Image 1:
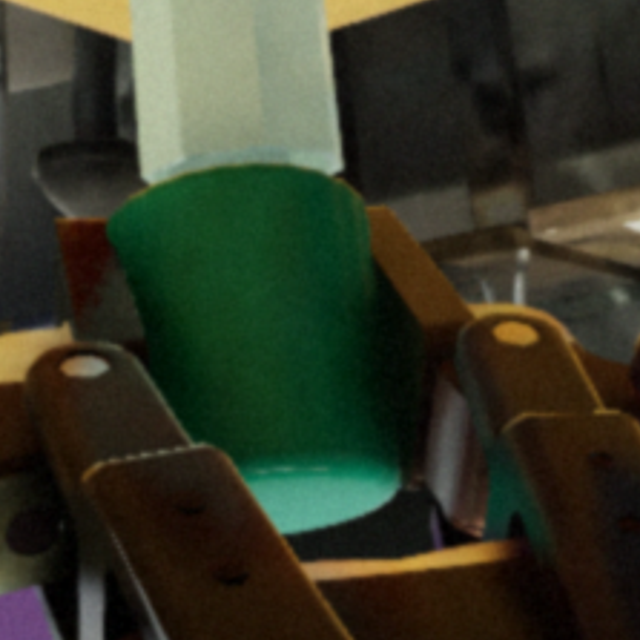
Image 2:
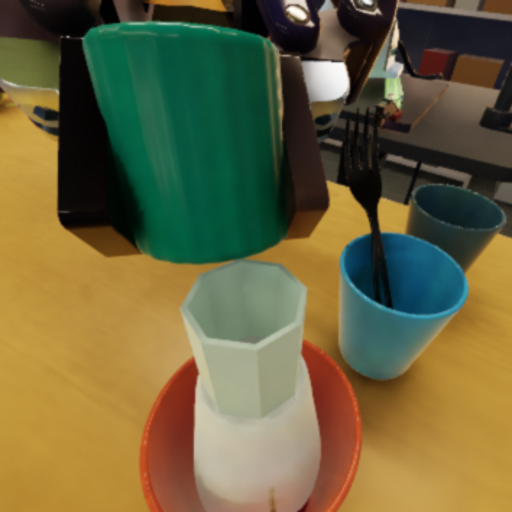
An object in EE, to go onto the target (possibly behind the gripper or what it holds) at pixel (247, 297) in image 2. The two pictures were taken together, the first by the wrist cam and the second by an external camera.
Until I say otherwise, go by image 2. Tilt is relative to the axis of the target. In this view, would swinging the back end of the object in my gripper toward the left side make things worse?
Yes

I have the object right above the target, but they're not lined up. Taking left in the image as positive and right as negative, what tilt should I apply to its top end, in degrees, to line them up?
-2°

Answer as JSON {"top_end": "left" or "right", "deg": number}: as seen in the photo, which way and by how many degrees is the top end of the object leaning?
{"top_end": "left", "deg": 2}

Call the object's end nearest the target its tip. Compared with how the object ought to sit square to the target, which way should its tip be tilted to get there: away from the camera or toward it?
Away from the camera

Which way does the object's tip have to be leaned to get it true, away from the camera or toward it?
Away

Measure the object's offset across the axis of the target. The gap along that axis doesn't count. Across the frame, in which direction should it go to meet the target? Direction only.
right

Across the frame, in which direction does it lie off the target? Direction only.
left

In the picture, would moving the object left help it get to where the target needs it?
No

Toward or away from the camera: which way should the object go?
Toward the camera

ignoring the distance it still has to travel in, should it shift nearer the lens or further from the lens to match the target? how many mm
nearer the lens, 12.5 mm
